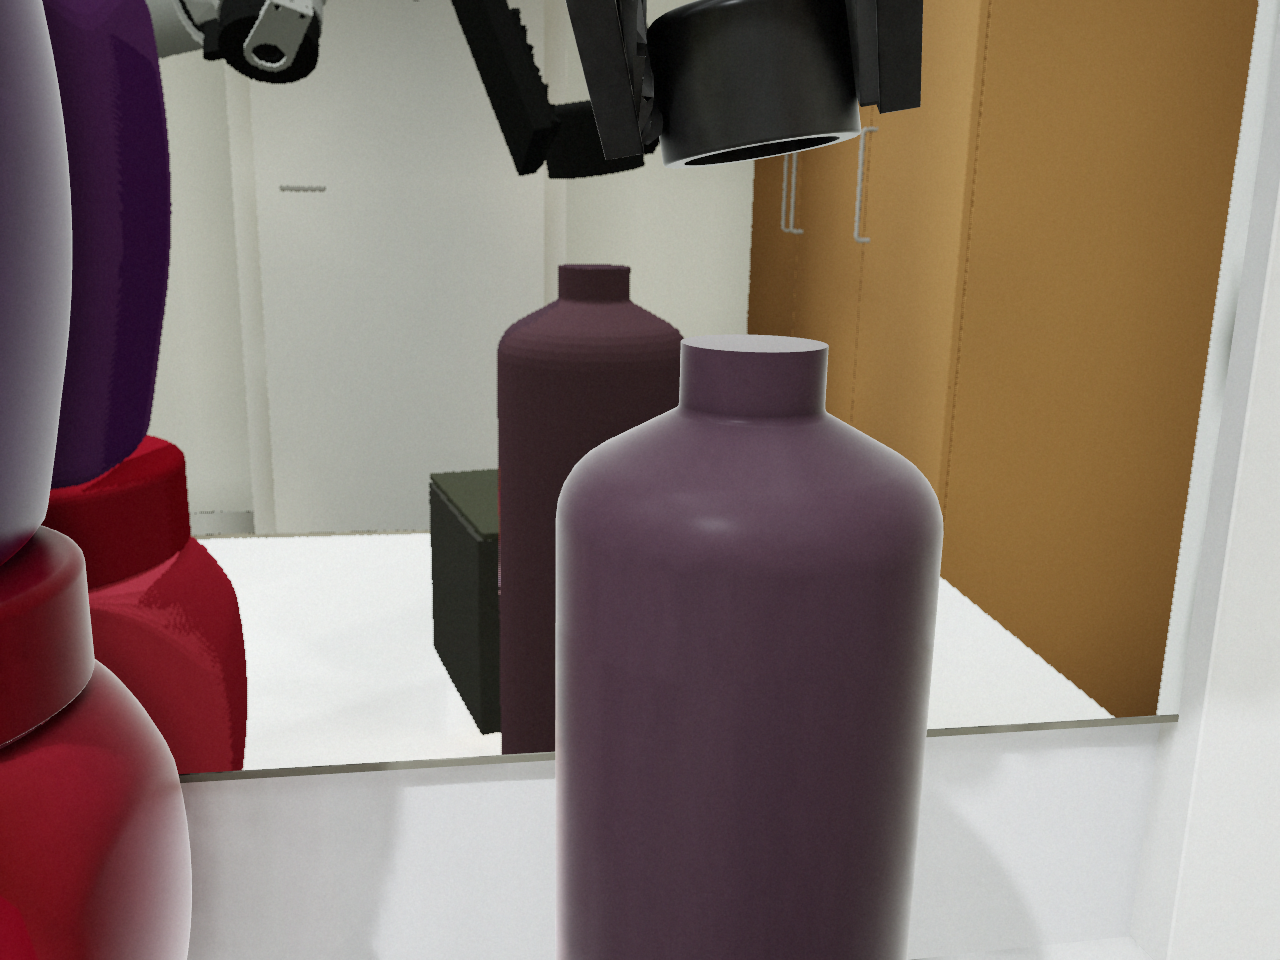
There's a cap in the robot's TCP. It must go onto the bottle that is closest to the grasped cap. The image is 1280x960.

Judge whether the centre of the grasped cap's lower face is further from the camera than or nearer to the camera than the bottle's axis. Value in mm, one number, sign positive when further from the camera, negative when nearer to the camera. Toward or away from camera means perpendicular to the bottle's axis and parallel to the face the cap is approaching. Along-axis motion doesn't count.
2
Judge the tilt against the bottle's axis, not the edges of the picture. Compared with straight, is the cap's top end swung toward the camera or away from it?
The top end is swung away from the camera.
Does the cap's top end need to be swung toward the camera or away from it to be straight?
The top end needs to be swung toward the camera.
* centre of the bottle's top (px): [754, 342]
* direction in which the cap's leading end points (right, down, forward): [0.15, 0.97, 0.18]
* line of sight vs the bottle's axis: 83 degrees
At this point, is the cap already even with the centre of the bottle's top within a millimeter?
no
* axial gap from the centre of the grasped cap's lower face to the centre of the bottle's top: 33 mm
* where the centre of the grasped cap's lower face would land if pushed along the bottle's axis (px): [753, 341]
